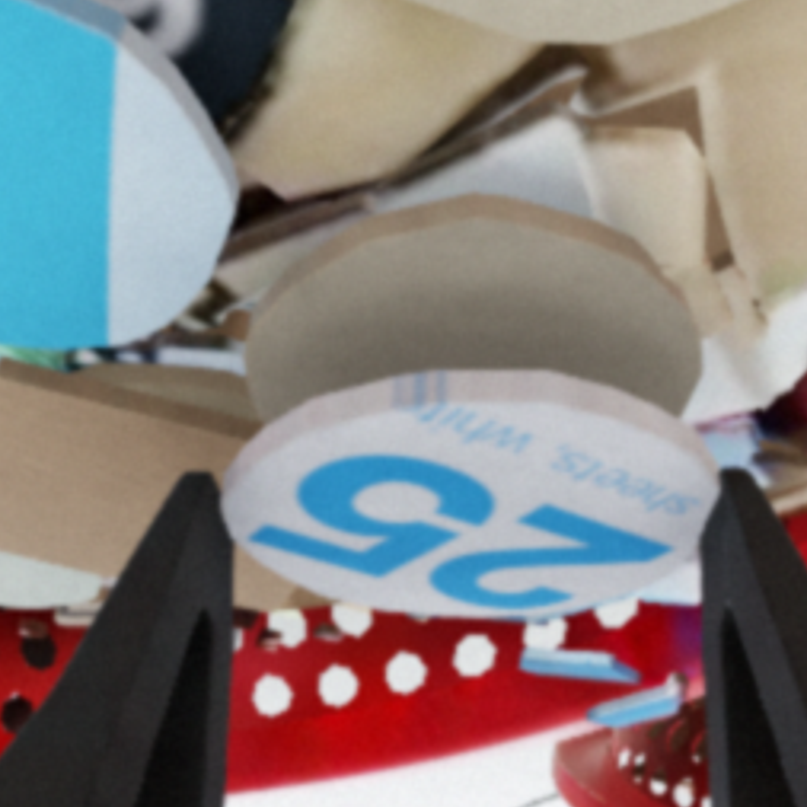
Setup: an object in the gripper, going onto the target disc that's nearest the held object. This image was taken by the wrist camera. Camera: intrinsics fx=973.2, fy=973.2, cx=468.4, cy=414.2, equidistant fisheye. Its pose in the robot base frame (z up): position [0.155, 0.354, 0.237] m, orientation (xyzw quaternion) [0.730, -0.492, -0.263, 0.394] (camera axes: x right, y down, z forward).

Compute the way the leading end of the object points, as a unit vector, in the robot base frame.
[0.02, 0.01, -1.00]

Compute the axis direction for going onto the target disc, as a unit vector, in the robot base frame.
[0.00, 0.00, -1.00]

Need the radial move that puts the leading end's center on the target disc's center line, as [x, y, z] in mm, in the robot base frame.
[6.3, 2.3, 0.0]

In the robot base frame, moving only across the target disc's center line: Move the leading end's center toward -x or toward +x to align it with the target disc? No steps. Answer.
+x

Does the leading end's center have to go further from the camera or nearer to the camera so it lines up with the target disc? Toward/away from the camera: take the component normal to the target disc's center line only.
Nearer

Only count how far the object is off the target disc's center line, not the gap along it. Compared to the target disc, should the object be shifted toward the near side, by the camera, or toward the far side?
Toward the near side, 7 mm.
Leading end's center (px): (470, 505)
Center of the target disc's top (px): (472, 386)
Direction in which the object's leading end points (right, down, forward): [-0.01, -0.84, 0.54]
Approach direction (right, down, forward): [0.00, -0.83, 0.55]
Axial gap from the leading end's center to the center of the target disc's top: 13 mm
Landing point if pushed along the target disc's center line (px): (470, 417)
